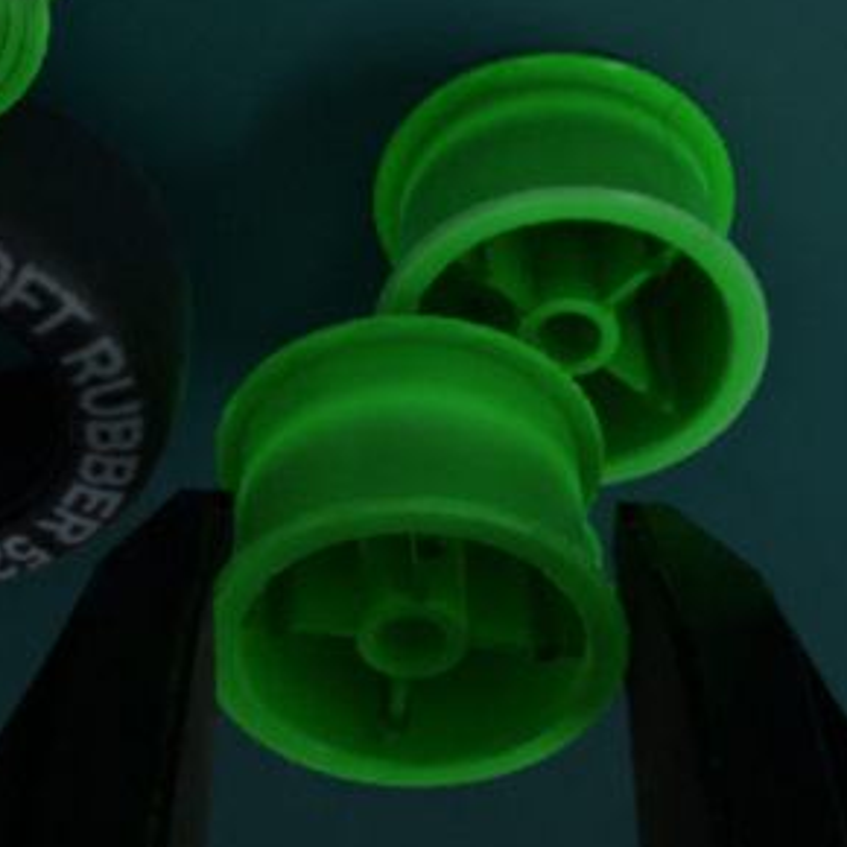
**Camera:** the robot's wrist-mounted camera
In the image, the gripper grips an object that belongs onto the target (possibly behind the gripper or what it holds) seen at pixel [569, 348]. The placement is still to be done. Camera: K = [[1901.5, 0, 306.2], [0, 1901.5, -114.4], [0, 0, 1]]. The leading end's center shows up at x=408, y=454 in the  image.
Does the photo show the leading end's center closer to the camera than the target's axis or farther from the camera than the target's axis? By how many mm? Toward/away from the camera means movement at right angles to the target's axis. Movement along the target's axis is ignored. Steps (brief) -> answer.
Leading end at x=408, y=454, target at x=569, y=348
Gap along the axis ≈ 2.2 mm
Pushed straight on, it lands at x=408, y=436
Its miss has a component of 81.8 px farther from the camera
Scale that way ≈ 8.57 px/mm
Offset = 81.8 / 8.57 = 9.5 mm
So: 9.5 mm farther
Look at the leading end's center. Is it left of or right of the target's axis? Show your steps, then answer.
Leading end at x=408, y=454, target at x=569, y=348
Gap along the axis ≈ 2.2 mm
Pushed straight on, it lands at x=408, y=436
Its miss has a component of 165.8 px left
Scale that way ≈ 11.5 px/mm
Offset = 165.8 / 11.5 = 14.4 mm
So: left
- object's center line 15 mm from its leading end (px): x=411, y=597
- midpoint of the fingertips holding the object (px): x=409, y=507
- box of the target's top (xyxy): [371, 190, 772, 491]
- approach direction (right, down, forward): [0.04, -0.48, 0.87]
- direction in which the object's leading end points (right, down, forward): [0.03, -0.51, 0.86]
